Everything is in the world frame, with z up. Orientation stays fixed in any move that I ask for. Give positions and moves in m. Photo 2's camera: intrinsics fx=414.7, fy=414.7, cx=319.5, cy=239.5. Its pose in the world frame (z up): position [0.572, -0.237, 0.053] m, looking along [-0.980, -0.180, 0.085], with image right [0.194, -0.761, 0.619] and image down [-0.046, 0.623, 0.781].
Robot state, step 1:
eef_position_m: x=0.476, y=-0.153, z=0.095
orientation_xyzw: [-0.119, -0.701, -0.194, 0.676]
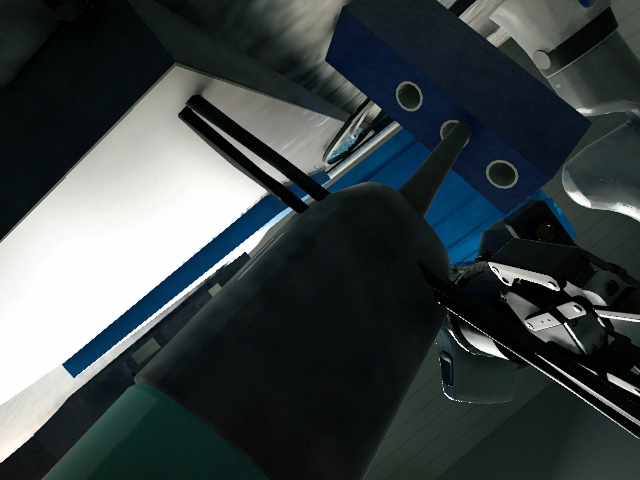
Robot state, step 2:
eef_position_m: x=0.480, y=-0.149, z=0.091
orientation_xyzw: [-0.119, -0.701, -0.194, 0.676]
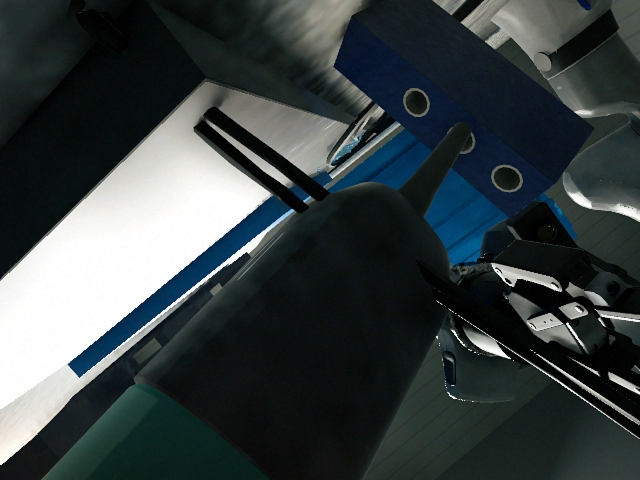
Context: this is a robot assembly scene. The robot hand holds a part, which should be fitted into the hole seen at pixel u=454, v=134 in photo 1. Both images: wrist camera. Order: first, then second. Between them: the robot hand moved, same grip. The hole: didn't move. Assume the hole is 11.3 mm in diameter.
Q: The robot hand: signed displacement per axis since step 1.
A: x=0.004, y=0.004, z=-0.004

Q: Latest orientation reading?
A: [-0.119, -0.701, -0.194, 0.676]

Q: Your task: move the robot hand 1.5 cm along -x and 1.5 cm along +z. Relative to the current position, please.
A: x=-0.015, y=0.000, z=0.015
